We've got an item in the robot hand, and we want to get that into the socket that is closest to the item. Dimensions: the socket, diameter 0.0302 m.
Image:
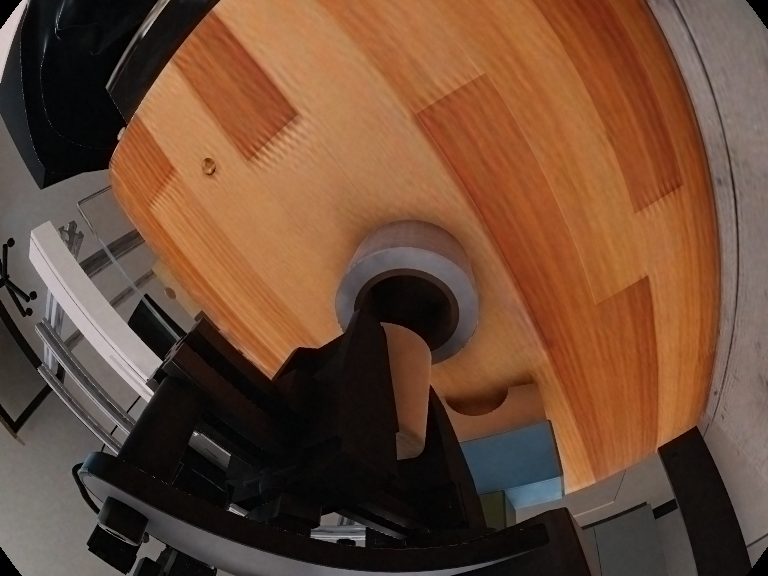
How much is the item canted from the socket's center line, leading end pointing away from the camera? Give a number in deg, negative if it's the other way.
-6
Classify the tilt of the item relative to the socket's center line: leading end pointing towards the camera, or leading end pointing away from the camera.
towards
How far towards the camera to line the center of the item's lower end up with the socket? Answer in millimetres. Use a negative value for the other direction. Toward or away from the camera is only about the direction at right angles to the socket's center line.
+8
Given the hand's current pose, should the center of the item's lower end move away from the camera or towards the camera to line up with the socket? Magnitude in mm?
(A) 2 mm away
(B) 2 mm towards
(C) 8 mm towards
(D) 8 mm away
C
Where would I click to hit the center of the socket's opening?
(406, 316)
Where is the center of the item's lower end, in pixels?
(386, 354)
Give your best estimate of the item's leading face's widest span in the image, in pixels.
91 px
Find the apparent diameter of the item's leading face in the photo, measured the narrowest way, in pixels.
59 px
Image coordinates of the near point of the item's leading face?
(390, 322)
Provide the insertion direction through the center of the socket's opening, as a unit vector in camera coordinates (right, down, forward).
[0.13, -0.50, 0.85]
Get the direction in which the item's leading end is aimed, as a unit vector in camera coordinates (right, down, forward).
[0.16, -0.59, 0.79]
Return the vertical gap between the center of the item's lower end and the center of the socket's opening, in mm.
12 mm
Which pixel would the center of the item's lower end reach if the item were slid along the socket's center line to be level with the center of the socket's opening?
(390, 331)
